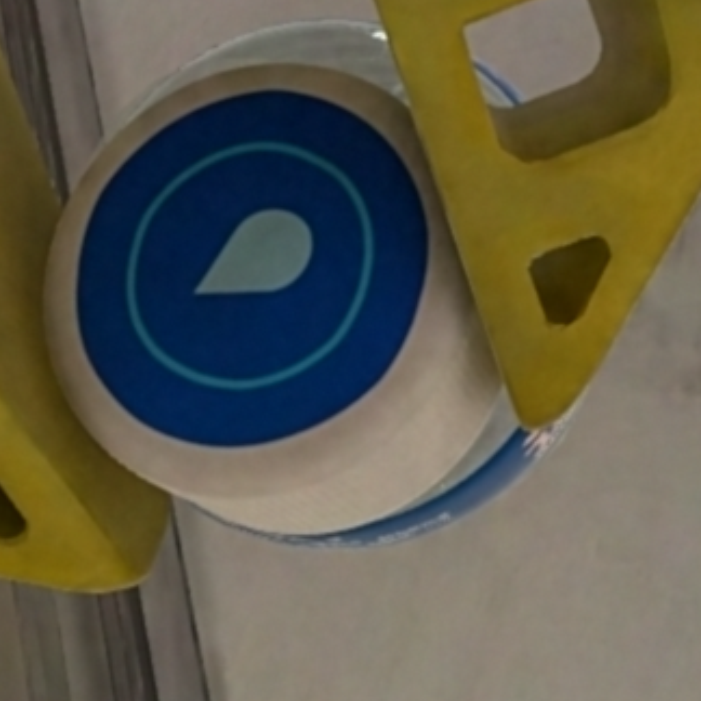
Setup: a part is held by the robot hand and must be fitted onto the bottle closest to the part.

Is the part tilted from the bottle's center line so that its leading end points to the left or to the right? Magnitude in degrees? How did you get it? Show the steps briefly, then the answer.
Leading end at (313,323)
10 mm back along its center line: (272,284)
If it were straight, that would be at (285,311)
The difference has a component of 14.0 px to the left
At about 14.25 px/mm, that's 14.0 / 14.25 = 1.0 mm
Its back end leans asin(1.0 / 10) = 6° that way, so its leading end points to the right
Answer: Right, 6°

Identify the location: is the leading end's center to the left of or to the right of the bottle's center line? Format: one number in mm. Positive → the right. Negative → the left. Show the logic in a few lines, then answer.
Leading end at (313,323), bottle at (227,206)
Gap along the axis ≈ 9.3 mm
Pushed straight on, it lands at (334,332)
Its miss has a component of 110.1 px to the right
Scale that way ≈ 11.8 px/mm
Offset = 110.1 / 11.8 = 9.3 mm
Answer: 9.3

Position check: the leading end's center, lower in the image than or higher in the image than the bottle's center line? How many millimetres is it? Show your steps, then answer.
Leading end at (313,323), bottle at (227,206)
Gap along the axis ≈ 9.3 mm
Pushed straight on, it lands at (334,332)
Its miss has a component of 127.9 px toward the bottom of the picture
Scale that way ≈ 12.01 px/mm
Offset = 127.9 / 12.01 = 10.6 mm
Answer: Lower, 10.6 mm

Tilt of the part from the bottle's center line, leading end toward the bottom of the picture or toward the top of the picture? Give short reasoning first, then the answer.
Leading end at (313,323)
10 mm back along its center line: (272,284)
If it were straight, that would be at (285,311)
The difference has a component of 27.6 px toward the top of the picture
At about 14.57 px/mm, that's 27.6 / 14.57 = 1.9 mm
Its back end leans asin(1.9 / 10) = 11° that way, so its leading end points toward the bottom of the picture
Answer: Down

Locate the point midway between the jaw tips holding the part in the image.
(359,472)

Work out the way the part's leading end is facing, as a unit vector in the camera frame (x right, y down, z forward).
[0.22, 0.40, 0.89]
